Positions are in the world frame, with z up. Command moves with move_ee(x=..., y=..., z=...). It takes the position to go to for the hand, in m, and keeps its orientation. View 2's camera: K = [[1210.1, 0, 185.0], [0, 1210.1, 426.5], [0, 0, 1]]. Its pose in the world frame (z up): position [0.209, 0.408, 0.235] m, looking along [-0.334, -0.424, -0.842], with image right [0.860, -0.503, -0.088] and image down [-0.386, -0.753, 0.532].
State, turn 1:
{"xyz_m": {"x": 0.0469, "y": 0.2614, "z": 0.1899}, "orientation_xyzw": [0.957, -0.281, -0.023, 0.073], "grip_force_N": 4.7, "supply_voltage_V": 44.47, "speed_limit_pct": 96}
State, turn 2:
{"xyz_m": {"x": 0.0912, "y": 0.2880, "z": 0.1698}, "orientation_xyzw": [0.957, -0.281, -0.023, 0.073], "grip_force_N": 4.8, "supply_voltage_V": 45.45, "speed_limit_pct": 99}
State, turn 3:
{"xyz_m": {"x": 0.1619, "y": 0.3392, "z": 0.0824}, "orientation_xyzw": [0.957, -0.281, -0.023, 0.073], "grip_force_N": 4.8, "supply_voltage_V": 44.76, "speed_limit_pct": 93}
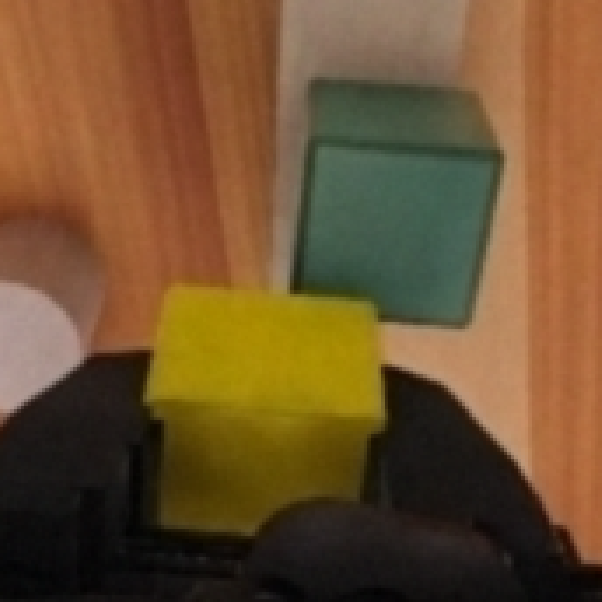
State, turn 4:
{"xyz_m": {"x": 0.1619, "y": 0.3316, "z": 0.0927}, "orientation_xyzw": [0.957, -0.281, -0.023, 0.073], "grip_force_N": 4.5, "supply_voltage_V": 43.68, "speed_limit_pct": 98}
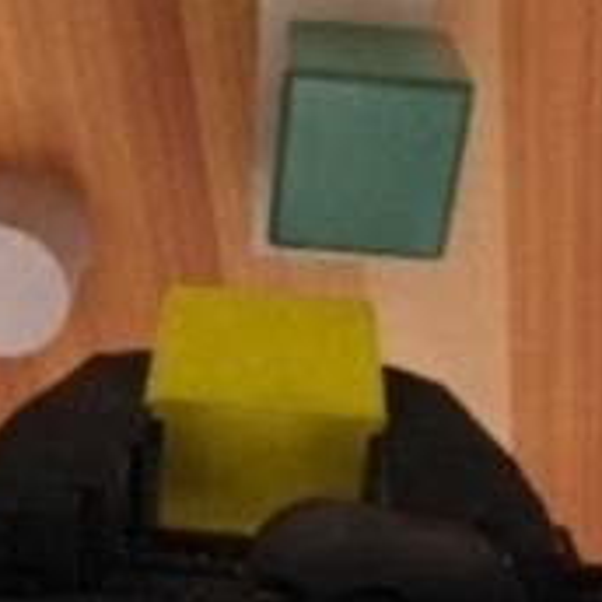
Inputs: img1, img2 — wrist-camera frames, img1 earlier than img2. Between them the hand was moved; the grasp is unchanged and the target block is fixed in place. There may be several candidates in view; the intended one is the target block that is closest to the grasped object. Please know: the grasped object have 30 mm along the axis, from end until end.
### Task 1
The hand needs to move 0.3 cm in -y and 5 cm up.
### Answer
move_ee(x=0.1619, y=0.3286, z=0.1427)
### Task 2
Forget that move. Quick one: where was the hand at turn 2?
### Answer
{"x": 0.0912, "y": 0.2880, "z": 0.1698}
